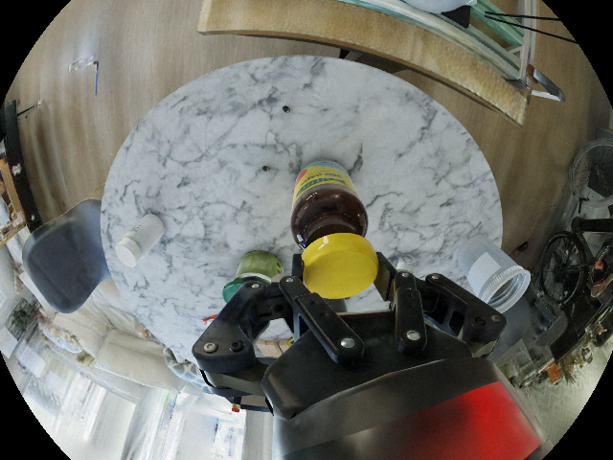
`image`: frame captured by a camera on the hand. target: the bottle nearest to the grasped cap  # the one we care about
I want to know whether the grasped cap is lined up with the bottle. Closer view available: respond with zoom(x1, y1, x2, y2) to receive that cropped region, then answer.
zoom(260, 190, 400, 330)
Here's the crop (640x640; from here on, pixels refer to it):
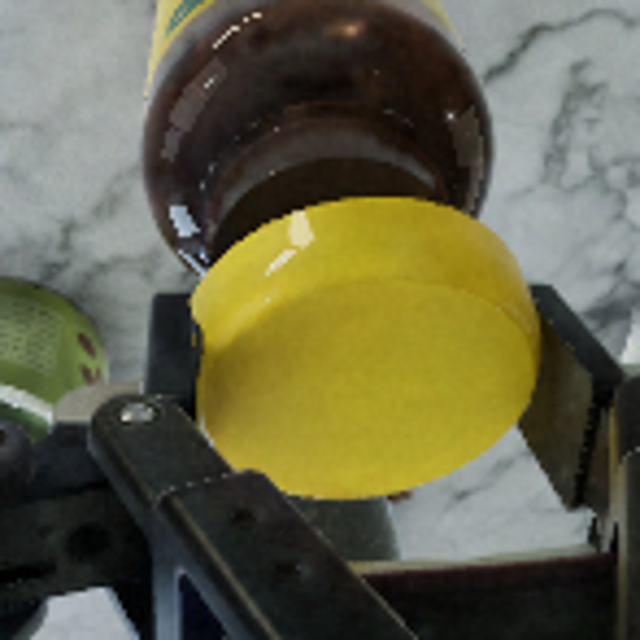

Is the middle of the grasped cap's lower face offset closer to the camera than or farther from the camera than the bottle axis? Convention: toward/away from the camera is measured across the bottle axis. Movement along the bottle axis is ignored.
closer

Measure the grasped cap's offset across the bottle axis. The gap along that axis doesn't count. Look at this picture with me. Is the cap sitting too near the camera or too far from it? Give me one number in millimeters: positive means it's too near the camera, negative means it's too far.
+10 mm

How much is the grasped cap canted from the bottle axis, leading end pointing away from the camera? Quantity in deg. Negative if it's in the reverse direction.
-7

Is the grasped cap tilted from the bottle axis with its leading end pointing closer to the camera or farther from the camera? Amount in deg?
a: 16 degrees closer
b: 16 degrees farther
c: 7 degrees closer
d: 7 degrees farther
c
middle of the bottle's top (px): (336,269)
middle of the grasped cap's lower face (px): (357,331)
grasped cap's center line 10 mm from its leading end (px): (366,378)
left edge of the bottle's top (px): (209,290)
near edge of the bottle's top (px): (317,158)
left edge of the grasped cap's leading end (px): (186,360)
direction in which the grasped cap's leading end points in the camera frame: [-0.03, -0.62, 0.78]
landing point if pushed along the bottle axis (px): (339,226)
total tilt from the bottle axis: 7 degrees
